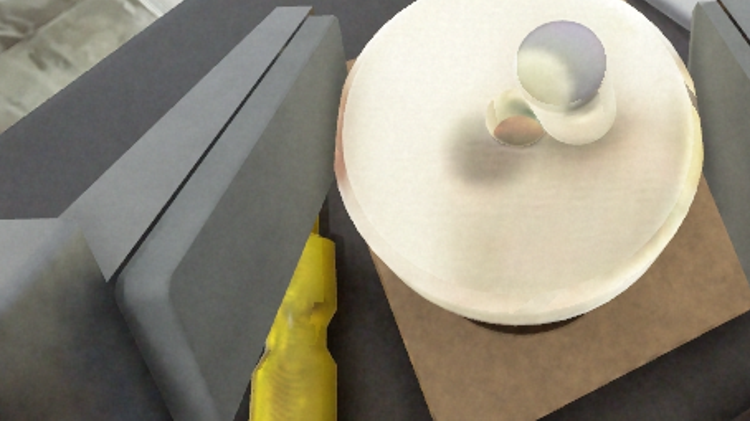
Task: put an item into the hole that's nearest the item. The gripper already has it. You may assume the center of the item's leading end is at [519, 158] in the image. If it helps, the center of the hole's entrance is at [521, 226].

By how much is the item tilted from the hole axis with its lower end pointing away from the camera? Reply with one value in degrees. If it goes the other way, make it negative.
1.1
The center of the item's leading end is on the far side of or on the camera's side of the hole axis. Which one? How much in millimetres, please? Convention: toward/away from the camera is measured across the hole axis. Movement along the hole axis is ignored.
camera's side, 7.1 mm
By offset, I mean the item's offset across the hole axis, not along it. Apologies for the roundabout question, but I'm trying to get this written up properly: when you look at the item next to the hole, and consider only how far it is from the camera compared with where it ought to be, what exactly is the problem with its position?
It's too close to the camera
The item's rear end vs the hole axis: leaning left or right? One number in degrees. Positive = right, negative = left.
-3.0
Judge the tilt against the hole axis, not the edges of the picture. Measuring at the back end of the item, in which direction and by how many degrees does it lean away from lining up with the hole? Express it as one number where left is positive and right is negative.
+3.0°
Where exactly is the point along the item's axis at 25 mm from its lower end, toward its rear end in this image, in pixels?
[514, 57]
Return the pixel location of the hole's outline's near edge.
[509, 334]
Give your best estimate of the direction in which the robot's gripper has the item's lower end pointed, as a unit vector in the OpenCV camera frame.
[0.01, 0.41, 0.91]
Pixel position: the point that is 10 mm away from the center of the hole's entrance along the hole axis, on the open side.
[523, 211]
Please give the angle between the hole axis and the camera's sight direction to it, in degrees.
16.5°
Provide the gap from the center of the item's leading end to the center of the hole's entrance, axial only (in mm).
53.4 mm
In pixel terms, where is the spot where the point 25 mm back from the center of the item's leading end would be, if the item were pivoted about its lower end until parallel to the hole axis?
[529, 54]
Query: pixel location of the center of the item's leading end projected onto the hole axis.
[536, 109]
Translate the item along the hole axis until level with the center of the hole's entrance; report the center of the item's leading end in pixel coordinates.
[510, 259]
